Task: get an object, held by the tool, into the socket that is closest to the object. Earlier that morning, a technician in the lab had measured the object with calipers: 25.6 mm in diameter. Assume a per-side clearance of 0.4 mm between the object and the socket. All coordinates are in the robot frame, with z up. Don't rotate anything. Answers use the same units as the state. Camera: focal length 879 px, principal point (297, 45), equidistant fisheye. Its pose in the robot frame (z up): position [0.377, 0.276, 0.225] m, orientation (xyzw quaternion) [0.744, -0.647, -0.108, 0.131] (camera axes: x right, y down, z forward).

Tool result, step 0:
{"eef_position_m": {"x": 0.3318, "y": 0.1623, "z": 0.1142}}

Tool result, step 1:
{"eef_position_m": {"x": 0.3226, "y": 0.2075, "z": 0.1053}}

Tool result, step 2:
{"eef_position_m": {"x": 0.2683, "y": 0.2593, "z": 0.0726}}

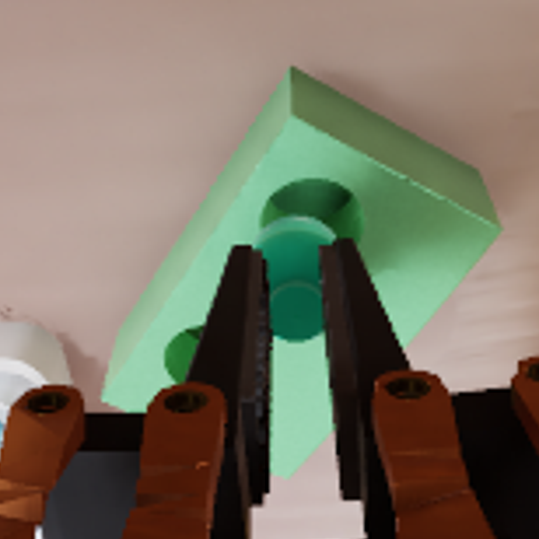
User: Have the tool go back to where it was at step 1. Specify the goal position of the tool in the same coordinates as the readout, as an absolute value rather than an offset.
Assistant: {"x": 0.3226, "y": 0.2075, "z": 0.1053}
